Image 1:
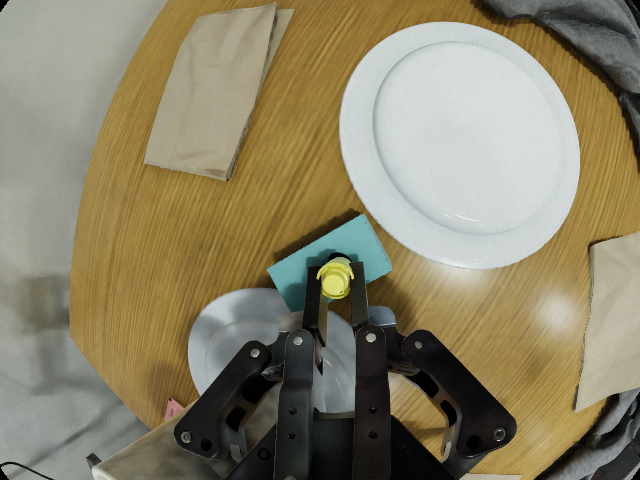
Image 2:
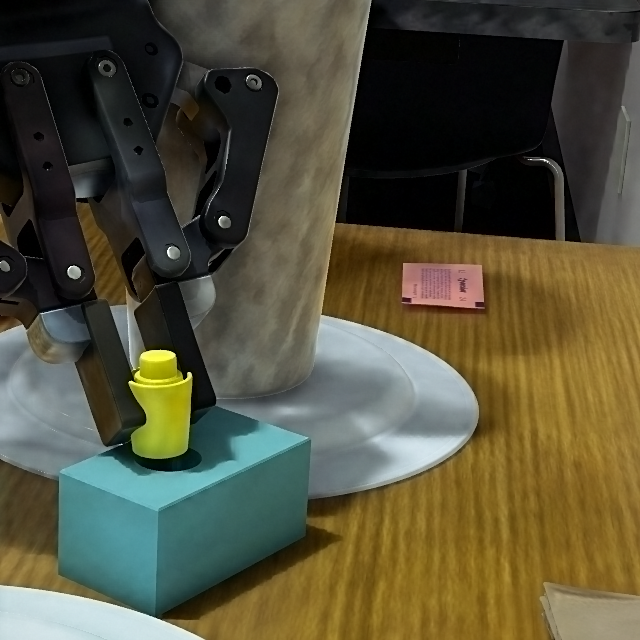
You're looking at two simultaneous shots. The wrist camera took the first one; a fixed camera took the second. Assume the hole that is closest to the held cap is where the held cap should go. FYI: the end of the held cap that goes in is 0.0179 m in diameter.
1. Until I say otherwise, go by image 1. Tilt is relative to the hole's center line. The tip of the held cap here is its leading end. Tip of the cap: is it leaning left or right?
Left.
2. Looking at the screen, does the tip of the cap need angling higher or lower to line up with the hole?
Lower
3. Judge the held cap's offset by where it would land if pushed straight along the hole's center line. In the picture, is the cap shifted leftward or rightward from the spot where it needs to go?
It's shifted rightward.
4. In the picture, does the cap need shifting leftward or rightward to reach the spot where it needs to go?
It needs shifting leftward.
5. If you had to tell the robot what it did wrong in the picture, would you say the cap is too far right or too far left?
I'd say it's too far right.
